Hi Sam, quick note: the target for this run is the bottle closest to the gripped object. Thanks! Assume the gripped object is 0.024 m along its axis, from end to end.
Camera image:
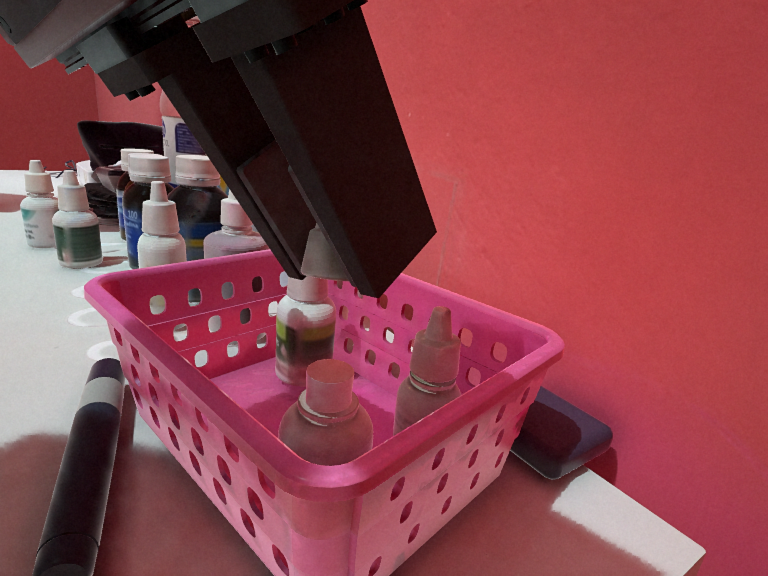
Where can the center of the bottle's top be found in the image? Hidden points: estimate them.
(330, 370)

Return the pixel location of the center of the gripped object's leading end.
(335, 277)

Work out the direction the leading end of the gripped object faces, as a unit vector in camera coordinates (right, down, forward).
[-0.12, 0.99, 0.11]

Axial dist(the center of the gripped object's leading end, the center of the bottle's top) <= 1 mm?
No

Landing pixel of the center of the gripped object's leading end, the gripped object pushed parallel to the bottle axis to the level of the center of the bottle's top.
(330, 369)

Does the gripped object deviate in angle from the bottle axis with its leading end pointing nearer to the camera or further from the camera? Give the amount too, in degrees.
Nearer, 13°

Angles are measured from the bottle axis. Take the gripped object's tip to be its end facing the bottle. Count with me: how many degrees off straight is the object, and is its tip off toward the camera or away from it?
13 degrees, toward the camera.

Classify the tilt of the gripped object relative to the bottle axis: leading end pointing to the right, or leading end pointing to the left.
Left

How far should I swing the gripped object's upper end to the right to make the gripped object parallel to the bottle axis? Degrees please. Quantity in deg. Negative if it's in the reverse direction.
-3

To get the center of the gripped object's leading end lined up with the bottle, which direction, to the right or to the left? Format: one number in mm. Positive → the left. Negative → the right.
0

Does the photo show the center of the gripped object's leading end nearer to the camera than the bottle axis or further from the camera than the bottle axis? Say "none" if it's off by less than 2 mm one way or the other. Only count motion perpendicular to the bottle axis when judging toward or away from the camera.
none
